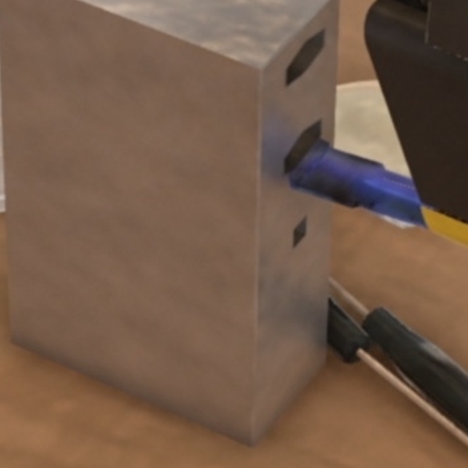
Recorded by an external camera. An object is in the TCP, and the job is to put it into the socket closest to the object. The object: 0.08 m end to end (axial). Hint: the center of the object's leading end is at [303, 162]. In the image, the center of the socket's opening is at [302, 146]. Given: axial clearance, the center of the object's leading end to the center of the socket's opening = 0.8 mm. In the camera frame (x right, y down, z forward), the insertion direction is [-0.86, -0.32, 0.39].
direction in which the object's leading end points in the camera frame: [-0.86, -0.28, 0.42]
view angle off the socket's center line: 68°
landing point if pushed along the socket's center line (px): [299, 161]
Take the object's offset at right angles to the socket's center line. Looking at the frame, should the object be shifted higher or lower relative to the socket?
Higher
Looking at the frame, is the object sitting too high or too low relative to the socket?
Too low
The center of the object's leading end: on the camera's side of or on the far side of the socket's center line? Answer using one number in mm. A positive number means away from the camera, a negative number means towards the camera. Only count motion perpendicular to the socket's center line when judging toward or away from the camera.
1.5
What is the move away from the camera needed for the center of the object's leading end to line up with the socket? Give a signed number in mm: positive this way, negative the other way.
-1.5
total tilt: 3°
